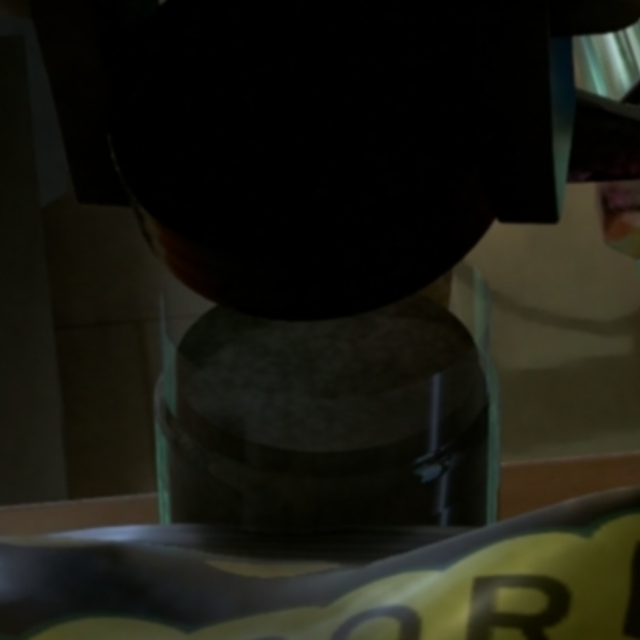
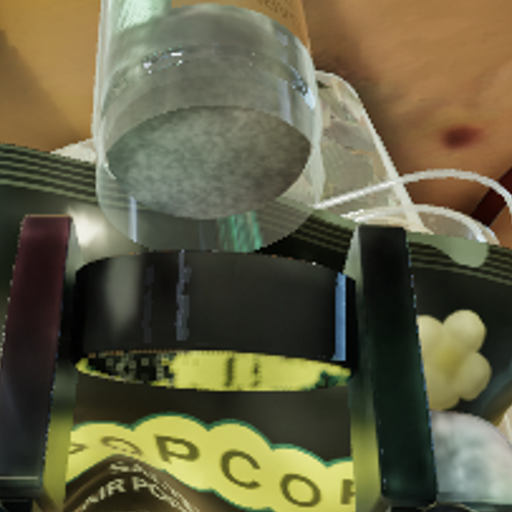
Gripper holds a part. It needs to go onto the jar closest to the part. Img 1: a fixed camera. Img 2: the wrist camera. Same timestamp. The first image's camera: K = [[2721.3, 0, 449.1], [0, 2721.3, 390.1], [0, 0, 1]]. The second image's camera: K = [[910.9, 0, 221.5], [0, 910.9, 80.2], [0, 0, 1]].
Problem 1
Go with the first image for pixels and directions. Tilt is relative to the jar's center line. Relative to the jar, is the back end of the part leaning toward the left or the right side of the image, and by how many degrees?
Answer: Toward the left side, 9 degrees
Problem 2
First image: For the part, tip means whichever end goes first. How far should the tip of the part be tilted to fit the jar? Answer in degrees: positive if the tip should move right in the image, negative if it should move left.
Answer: -9°
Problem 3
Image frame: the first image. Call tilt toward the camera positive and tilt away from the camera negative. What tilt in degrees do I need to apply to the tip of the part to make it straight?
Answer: +22°
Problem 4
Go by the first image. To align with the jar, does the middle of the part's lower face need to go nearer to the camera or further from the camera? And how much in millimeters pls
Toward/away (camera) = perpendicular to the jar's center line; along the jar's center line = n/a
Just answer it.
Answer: further, 0.5 mm
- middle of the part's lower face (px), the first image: (323, 158)
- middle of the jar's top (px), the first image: (326, 360)
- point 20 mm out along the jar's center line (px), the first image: (324, 218)
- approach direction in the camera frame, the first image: [-0.01, 0.81, 0.58]
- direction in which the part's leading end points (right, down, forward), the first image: [0.13, 0.53, 0.84]
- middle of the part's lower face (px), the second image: (217, 286)
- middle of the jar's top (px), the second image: (208, 152)
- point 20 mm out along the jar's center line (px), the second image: (213, 241)
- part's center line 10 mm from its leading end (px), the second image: (214, 352)
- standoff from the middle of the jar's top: 28.3 mm
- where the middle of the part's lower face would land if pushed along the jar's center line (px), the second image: (209, 154)
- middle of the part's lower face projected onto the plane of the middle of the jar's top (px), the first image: (327, 362)
